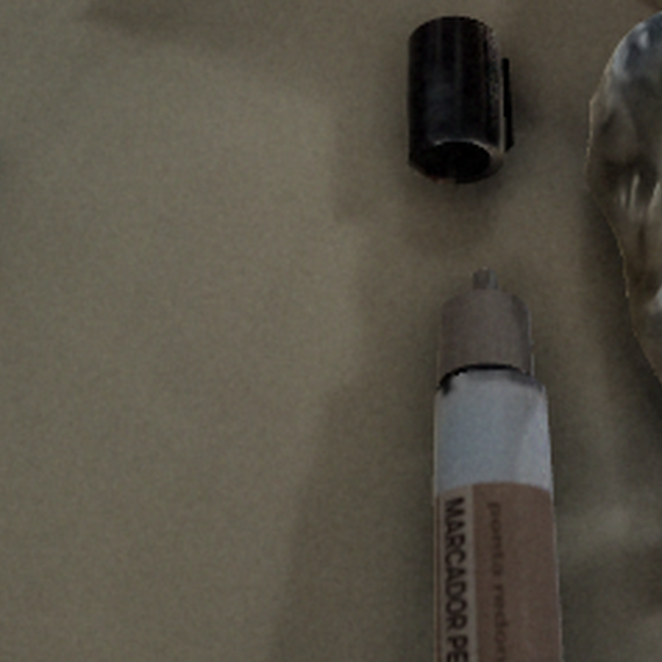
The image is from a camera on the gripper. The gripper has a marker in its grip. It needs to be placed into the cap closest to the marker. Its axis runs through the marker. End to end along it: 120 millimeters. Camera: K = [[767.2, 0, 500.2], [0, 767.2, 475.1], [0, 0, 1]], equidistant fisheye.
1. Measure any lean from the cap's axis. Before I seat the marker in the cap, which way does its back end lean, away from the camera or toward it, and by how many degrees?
Toward the camera, by 10.4 degrees.
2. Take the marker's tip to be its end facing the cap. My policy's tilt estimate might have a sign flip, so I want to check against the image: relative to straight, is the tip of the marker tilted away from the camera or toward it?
The tip is tilted away from the camera.
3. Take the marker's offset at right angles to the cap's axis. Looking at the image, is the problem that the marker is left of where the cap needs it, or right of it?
It's right of it.
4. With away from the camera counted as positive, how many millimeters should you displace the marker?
3 mm
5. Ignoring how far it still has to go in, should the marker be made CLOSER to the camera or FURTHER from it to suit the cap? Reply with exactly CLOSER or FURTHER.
FURTHER
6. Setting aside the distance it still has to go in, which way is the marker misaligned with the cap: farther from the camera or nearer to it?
Nearer
